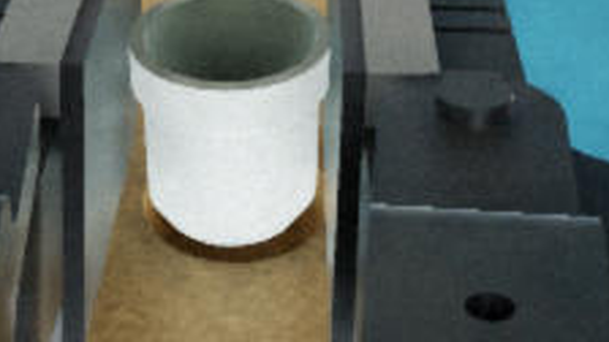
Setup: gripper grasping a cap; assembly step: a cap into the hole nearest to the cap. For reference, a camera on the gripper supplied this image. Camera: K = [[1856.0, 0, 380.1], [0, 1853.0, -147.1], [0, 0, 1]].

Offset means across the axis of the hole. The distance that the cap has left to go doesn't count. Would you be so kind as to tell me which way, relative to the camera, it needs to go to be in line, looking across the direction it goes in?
Away from the camera
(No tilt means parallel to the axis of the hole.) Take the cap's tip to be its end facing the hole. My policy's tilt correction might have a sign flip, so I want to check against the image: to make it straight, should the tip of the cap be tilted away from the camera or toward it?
The tip should be tilted away from the camera.
